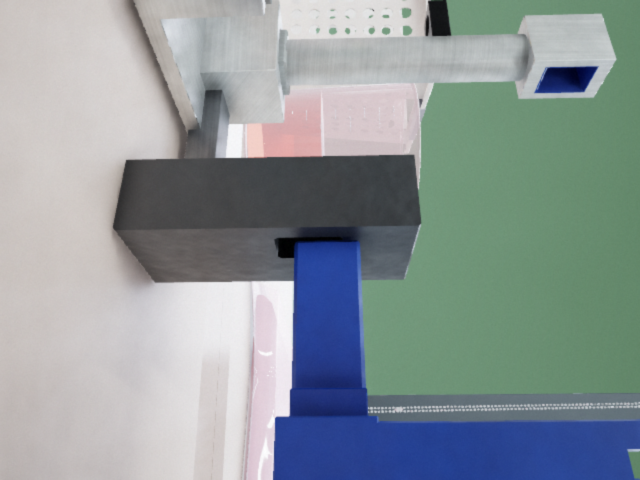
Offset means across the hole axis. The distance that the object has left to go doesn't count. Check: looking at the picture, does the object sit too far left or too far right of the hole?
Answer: Too far right
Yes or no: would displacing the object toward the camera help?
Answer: No
